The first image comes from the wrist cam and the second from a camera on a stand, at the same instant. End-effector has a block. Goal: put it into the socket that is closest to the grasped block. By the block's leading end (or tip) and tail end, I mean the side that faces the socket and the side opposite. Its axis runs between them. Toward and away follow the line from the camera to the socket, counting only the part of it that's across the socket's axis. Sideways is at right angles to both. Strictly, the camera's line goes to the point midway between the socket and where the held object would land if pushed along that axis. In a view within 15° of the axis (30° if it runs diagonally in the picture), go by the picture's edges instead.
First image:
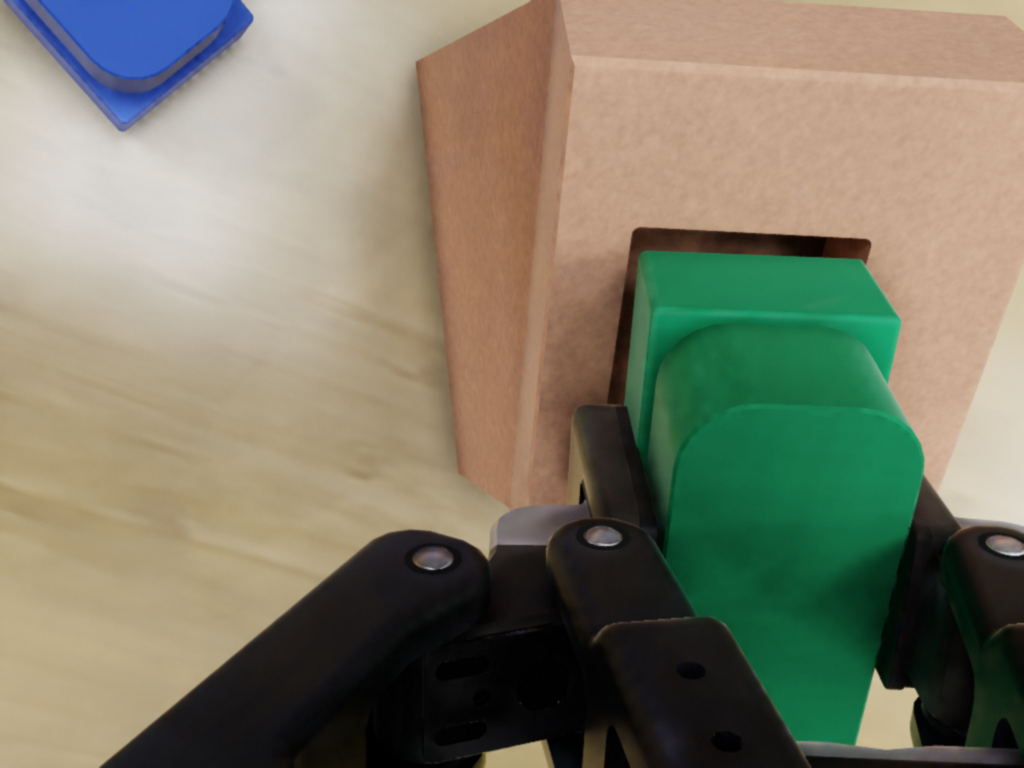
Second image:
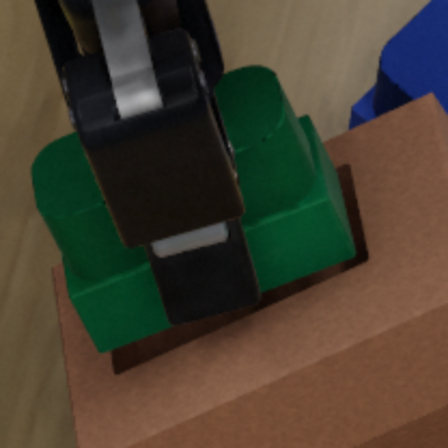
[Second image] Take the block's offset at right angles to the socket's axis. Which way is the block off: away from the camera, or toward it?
toward
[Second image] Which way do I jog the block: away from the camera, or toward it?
away
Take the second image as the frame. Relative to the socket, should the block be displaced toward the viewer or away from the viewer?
Away from the viewer
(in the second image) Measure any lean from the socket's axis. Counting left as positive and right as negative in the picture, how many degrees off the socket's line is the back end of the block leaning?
-7°
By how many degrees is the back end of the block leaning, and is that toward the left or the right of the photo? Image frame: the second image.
7°, toward the right.
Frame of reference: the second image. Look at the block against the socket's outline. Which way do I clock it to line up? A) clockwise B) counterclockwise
A
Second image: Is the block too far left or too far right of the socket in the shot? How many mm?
Left, 1.7 mm
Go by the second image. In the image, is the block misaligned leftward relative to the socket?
Yes
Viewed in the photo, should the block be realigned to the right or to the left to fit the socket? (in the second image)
Right
